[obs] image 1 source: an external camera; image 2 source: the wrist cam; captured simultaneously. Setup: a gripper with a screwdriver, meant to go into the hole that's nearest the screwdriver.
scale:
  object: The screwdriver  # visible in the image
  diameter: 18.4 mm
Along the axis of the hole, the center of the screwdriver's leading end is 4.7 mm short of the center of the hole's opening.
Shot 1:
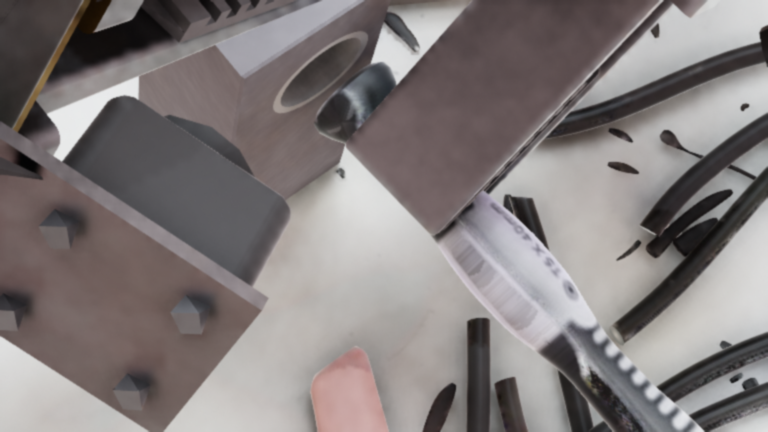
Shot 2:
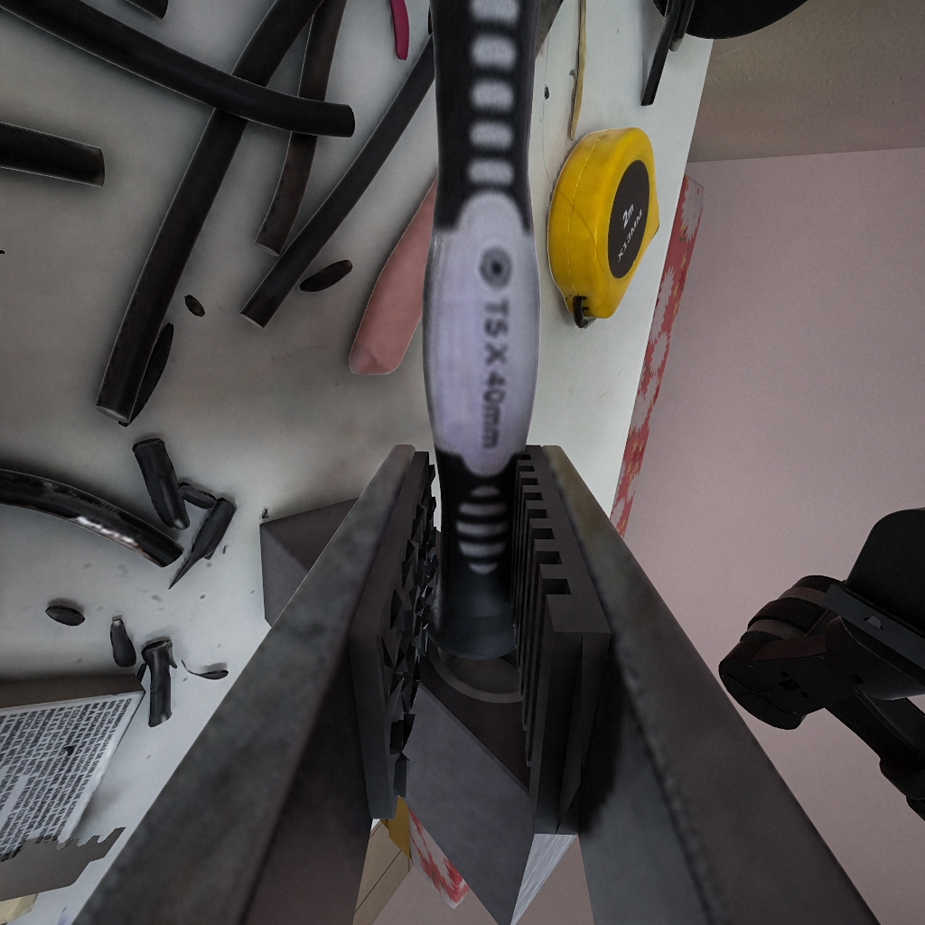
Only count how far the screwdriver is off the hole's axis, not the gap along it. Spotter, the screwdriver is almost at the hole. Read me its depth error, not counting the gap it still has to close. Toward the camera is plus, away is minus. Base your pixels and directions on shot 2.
+0.7 mm
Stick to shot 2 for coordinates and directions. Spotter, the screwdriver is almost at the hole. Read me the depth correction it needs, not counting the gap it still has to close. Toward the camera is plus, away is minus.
-0.7 mm
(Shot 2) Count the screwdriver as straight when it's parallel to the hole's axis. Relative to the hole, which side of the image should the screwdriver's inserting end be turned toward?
Left
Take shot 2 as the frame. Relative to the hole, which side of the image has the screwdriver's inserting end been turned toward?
Right
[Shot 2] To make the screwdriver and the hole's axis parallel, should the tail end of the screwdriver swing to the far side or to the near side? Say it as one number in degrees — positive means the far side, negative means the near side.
+1
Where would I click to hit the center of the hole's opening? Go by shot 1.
(320, 72)
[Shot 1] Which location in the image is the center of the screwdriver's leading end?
(344, 89)
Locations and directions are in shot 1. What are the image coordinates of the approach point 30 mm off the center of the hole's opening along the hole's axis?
(420, 192)
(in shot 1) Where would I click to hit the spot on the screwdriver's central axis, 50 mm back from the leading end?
(523, 282)
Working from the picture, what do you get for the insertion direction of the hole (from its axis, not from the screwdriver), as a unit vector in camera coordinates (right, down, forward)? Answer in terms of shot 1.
[-0.62, -0.76, 0.20]
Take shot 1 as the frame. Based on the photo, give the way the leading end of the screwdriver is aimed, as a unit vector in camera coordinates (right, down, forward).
[-0.67, -0.73, 0.10]
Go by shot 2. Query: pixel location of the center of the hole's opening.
(491, 647)
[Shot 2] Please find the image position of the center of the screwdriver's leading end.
(477, 626)
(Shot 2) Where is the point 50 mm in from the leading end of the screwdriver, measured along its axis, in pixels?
(482, 327)
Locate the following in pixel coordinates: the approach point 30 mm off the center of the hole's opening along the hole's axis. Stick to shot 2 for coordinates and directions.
(517, 496)
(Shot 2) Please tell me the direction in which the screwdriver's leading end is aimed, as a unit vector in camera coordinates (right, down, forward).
[0.00, 0.93, 0.36]
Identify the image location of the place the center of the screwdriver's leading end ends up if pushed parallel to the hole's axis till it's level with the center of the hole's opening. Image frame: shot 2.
(473, 647)
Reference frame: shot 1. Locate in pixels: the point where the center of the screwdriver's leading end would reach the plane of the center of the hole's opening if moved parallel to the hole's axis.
(329, 71)
